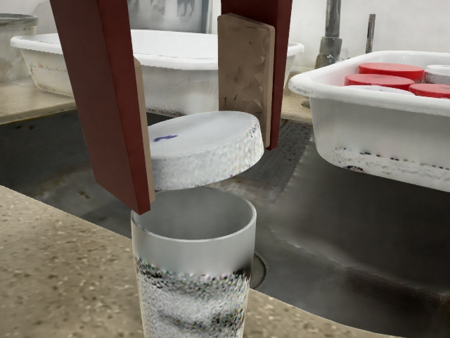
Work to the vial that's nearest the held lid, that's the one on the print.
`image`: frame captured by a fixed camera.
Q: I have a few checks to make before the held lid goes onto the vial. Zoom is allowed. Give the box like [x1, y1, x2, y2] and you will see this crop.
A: [110, 40, 350, 280]
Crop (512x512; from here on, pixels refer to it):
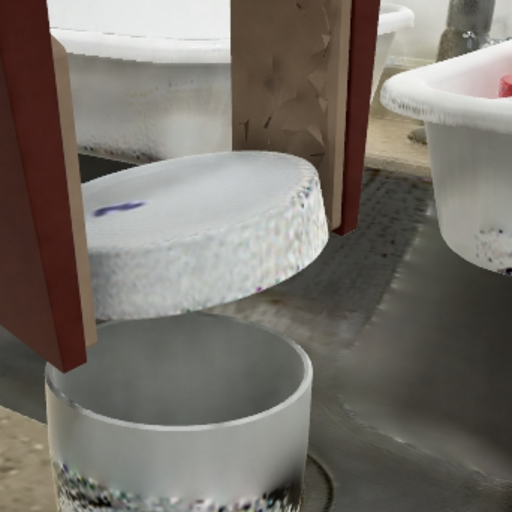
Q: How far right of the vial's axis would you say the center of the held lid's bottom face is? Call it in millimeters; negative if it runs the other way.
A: 0
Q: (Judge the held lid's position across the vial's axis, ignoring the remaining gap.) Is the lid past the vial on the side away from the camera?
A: Yes
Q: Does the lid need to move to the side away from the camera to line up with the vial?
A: No
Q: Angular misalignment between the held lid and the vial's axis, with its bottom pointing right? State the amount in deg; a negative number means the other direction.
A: 12
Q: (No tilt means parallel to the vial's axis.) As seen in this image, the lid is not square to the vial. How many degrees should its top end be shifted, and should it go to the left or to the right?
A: 12 degrees, to the right
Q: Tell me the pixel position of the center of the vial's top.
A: (180, 362)
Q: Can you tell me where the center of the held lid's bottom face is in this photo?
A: (182, 258)
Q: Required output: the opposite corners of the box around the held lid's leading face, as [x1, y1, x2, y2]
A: [37, 208, 328, 321]
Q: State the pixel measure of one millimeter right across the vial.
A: 6.8
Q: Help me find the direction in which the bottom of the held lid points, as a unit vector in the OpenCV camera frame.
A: [0.17, 0.92, 0.35]
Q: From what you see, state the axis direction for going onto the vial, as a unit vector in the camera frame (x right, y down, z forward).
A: [-0.03, 0.94, 0.35]
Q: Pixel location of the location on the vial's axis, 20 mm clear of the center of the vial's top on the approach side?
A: (180, 231)
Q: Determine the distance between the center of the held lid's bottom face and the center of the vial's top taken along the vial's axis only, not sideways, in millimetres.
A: 15 mm
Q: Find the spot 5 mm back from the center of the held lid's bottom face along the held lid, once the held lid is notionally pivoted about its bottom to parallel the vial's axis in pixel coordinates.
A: (182, 225)
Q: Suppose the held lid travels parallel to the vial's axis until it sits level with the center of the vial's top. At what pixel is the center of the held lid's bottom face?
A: (182, 350)
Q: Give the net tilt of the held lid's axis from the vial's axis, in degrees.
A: 12 degrees
